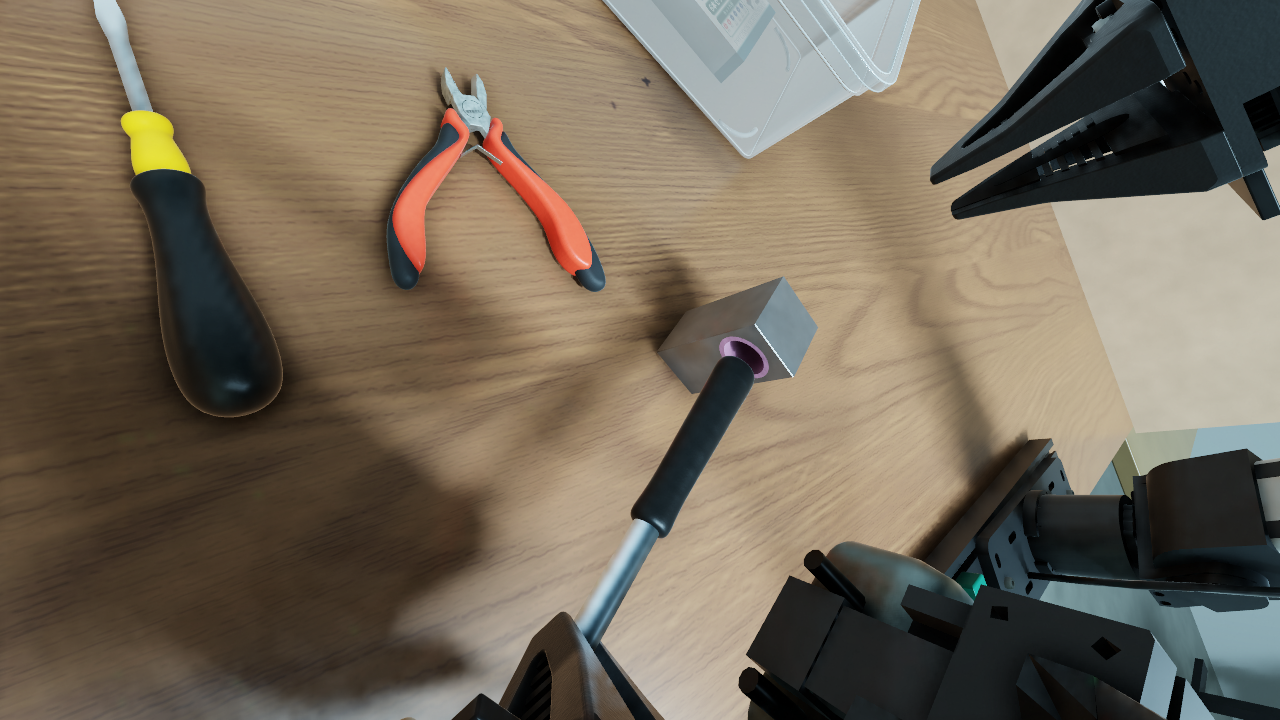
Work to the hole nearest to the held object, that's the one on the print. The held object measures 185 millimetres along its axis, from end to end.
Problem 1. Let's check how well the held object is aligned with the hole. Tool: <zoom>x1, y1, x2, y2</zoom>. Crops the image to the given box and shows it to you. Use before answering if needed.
<zoom>580, 260, 820, 500</zoom>
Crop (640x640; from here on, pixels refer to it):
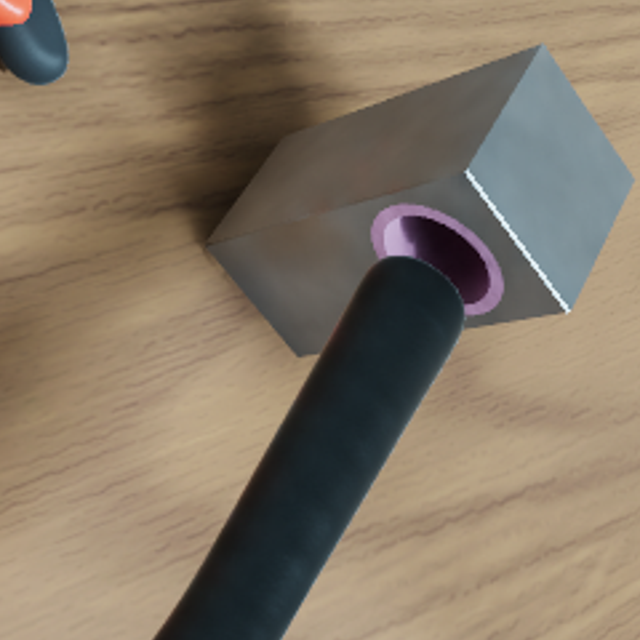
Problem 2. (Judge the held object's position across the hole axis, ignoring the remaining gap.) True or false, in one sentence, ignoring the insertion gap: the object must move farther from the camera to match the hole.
True, it must move farther from the camera.
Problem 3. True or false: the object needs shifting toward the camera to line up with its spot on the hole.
False
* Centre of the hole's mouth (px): x=436, y=261
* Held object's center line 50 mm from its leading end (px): x=290, y=515
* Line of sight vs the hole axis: 51 degrees
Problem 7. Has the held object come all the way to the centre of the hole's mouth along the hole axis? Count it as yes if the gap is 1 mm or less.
No
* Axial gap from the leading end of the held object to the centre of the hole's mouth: 9.1 mm
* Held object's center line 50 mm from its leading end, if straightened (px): x=288, y=516
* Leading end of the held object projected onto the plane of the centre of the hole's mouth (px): x=444, y=250
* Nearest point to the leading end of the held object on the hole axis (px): x=415, y=297
